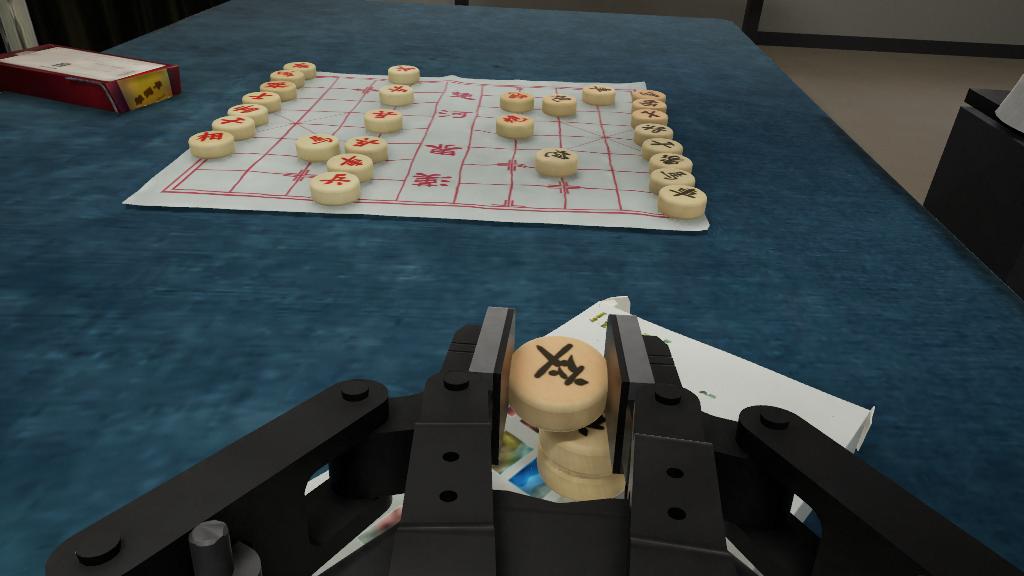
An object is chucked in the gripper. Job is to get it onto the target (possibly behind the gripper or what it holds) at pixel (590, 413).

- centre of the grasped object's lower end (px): (556,395)

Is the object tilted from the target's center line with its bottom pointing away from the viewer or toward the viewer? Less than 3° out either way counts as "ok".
away

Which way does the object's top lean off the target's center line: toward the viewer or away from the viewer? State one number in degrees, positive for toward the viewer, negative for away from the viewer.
+6

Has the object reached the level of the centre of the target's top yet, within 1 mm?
no
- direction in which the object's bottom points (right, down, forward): [-0.01, 0.79, 0.61]

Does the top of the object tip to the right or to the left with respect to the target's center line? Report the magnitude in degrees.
0°
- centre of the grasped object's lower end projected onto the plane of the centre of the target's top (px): (555,410)

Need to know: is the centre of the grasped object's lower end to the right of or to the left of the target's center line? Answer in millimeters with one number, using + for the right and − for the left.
-9.0

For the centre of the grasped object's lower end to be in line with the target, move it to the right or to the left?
right
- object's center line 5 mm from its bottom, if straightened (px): (558,380)
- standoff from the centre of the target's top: 4.8 mm
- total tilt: 6°
